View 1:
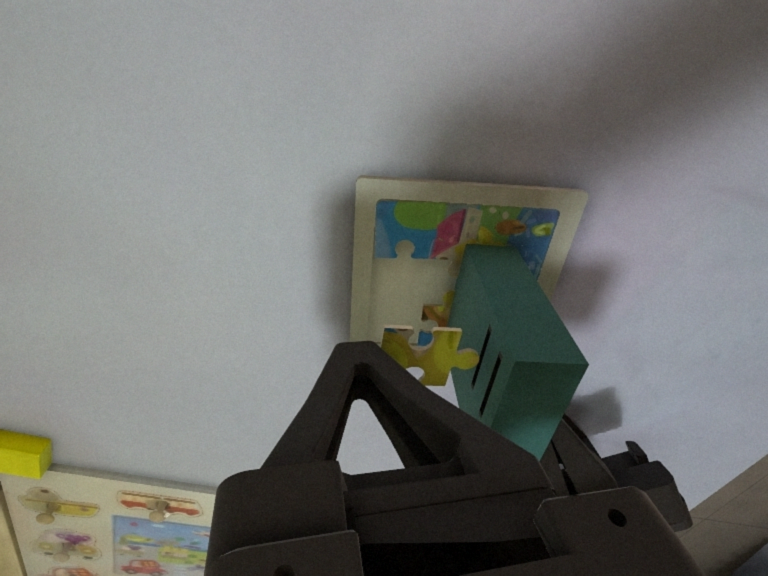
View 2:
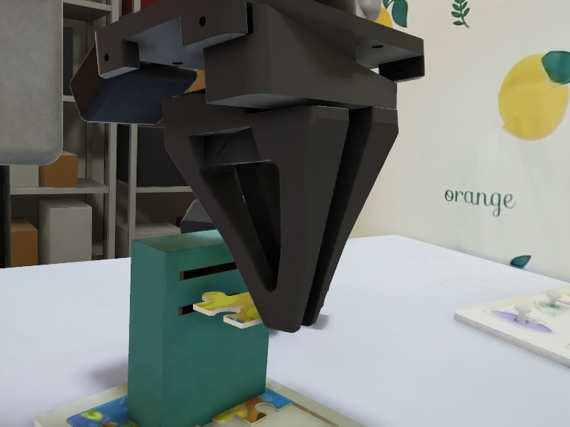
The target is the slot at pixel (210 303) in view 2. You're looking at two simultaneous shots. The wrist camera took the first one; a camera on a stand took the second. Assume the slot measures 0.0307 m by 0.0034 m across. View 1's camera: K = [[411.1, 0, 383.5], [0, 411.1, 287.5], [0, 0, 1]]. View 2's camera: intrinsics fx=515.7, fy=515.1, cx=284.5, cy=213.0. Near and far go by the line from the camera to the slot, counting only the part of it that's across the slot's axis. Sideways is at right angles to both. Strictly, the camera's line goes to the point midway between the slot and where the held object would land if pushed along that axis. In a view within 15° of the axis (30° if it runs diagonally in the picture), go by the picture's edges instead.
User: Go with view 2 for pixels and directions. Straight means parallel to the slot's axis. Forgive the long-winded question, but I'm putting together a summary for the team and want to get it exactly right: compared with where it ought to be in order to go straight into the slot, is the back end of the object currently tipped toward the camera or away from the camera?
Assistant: Toward
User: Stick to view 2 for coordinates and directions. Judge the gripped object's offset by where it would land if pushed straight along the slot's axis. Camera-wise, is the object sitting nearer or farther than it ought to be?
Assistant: nearer
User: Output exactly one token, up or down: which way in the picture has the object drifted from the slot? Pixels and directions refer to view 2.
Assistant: up
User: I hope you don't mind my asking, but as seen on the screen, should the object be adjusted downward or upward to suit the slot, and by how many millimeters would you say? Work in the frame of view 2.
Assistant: Downward, 2.8 mm
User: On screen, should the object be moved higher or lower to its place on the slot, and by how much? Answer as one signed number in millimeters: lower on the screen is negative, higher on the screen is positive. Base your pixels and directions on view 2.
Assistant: -2.8 mm
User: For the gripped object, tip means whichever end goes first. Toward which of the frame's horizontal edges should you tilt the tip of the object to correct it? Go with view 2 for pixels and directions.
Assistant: Toward the top edge
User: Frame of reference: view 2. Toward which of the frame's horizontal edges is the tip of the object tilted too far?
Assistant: Toward the bottom edge
